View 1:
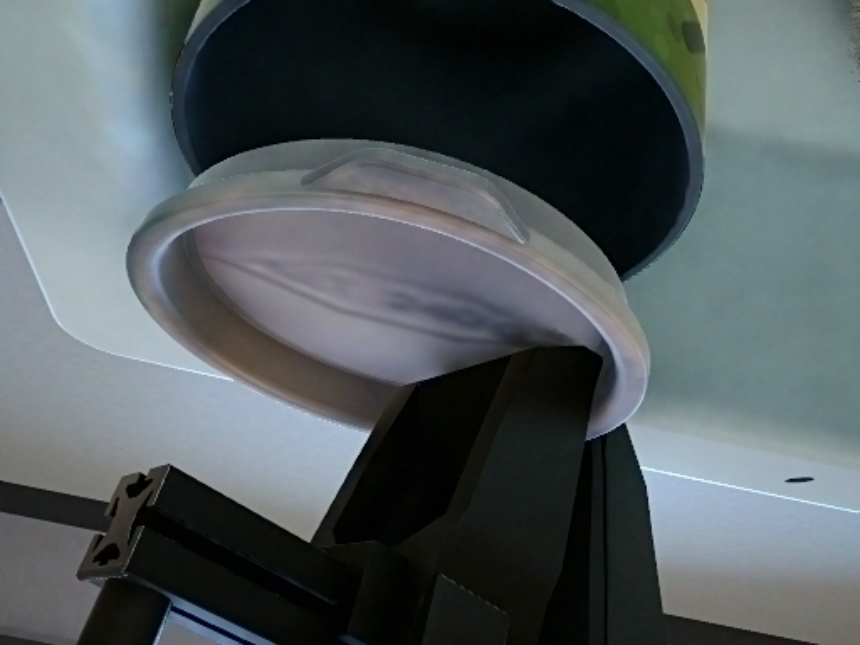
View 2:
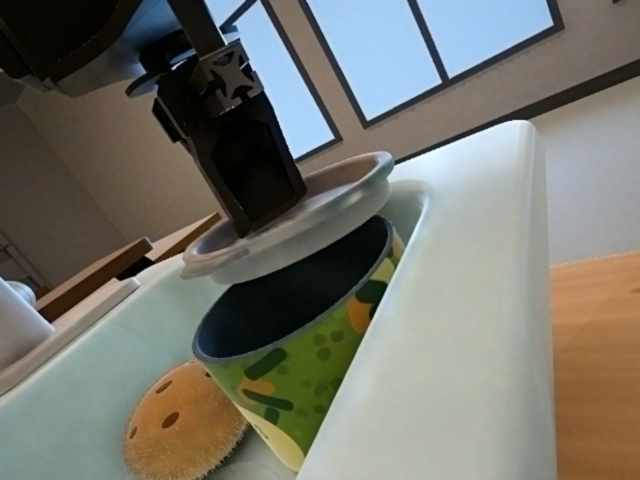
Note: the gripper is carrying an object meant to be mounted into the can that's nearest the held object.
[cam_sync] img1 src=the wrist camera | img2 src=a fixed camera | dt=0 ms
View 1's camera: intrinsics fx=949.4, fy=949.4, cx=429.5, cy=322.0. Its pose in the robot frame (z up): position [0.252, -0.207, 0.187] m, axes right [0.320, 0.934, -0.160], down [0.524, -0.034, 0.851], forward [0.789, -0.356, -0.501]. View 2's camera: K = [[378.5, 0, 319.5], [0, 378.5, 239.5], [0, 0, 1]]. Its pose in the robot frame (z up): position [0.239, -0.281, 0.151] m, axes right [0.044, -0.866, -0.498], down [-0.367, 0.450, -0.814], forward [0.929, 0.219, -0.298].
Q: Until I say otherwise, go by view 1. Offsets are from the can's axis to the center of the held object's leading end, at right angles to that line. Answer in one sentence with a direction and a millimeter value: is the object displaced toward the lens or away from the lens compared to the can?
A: It is displaced 13.0 mm away from the lens.

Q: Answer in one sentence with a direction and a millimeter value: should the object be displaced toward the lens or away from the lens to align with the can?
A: It should be displaced 13.0 mm toward the lens.

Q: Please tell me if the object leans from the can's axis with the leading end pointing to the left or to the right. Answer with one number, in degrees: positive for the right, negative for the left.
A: 3

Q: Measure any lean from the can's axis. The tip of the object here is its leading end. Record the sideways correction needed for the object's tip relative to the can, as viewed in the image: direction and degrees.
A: Left, 3°

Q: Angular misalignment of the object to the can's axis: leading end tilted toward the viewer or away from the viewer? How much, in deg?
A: toward, 4 degrees
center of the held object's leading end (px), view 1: [401, 285]
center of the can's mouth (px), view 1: [430, 175]
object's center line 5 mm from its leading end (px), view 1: [392, 319]
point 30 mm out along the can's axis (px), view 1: [385, 397]
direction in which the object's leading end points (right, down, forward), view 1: [0.22, -0.87, 0.44]
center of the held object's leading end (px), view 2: [298, 228]
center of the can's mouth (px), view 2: [289, 276]
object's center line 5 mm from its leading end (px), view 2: [291, 213]
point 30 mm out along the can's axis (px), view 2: [228, 183]
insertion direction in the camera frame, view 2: [0.50, 0.81, 0.30]
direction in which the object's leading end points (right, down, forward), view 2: [0.42, 0.86, 0.28]
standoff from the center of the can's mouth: 7.9 mm
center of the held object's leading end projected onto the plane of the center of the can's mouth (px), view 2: [312, 250]
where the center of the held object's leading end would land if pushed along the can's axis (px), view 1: [412, 235]
